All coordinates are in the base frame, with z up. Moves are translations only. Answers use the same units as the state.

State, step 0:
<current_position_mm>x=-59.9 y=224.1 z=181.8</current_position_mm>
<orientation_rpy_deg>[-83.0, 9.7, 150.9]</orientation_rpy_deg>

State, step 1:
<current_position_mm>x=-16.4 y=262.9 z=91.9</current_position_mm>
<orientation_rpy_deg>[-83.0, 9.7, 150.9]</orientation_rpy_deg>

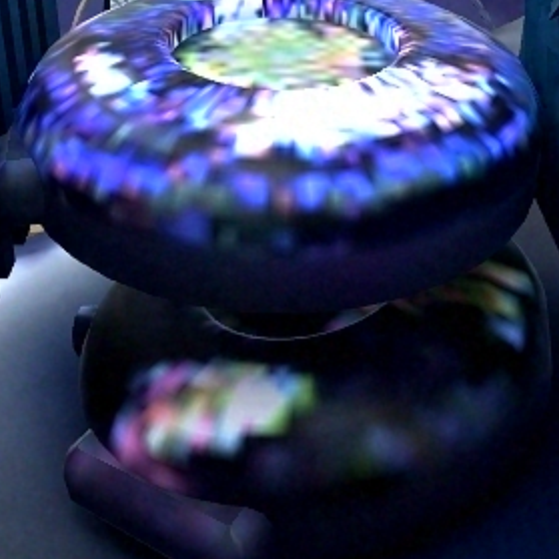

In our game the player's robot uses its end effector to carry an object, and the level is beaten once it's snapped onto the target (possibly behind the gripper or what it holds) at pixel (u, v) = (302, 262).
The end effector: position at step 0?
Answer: x=-59.9 y=224.1 z=181.8
